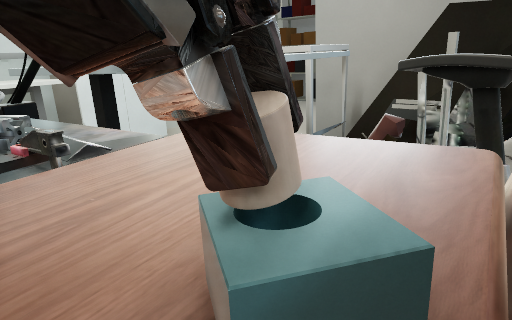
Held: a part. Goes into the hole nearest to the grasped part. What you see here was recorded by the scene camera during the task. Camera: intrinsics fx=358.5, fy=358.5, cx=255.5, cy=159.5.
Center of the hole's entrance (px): (277, 209)
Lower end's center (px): (260, 185)
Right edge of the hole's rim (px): (321, 207)
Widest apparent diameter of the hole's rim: 88 px
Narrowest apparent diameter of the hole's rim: 37 px
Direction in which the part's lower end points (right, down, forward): [0.21, 0.87, 0.45]
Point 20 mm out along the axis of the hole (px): (275, 154)
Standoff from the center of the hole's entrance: 8.3 mm
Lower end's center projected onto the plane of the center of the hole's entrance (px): (261, 207)
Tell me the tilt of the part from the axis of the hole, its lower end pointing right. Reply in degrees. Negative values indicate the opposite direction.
9
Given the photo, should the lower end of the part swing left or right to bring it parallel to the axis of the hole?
Left
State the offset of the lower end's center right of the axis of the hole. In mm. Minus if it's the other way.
-5.4
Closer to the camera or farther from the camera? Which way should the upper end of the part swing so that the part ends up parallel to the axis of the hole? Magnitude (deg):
Farther, 11°
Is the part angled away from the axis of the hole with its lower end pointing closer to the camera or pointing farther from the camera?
Farther
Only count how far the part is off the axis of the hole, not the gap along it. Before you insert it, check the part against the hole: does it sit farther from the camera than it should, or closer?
Farther
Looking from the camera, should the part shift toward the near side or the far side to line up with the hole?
Near side
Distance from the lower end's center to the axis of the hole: 5.8 mm
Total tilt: 14°
